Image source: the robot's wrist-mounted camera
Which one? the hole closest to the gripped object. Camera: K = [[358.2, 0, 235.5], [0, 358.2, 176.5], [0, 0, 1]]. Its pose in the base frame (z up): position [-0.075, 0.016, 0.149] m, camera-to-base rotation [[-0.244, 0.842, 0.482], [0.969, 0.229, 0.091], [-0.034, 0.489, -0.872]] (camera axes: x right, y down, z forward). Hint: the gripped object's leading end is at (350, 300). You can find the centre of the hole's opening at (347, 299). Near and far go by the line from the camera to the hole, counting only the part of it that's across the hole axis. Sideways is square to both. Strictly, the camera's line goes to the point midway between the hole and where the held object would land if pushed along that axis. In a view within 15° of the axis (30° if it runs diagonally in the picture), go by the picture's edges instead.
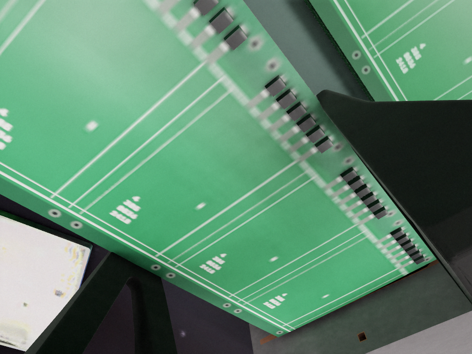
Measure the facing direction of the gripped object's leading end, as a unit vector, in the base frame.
[0.57, 0.78, -0.24]
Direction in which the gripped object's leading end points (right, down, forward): [0.63, 0.54, 0.56]
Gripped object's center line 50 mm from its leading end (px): (289, 252)
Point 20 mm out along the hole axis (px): (326, 283)
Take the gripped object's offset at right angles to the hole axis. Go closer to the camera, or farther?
Farther.
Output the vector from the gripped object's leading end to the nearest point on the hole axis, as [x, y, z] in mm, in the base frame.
[1.2, -1.6, -2.2]
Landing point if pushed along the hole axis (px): (353, 301)
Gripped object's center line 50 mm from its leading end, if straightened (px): (290, 253)
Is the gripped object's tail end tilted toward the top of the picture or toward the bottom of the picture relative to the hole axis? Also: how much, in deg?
0°
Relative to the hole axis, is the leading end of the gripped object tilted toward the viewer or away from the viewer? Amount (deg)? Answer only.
Toward, 1°
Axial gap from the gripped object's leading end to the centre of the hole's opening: 2.2 mm
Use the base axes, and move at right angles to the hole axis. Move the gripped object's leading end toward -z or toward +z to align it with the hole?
-z
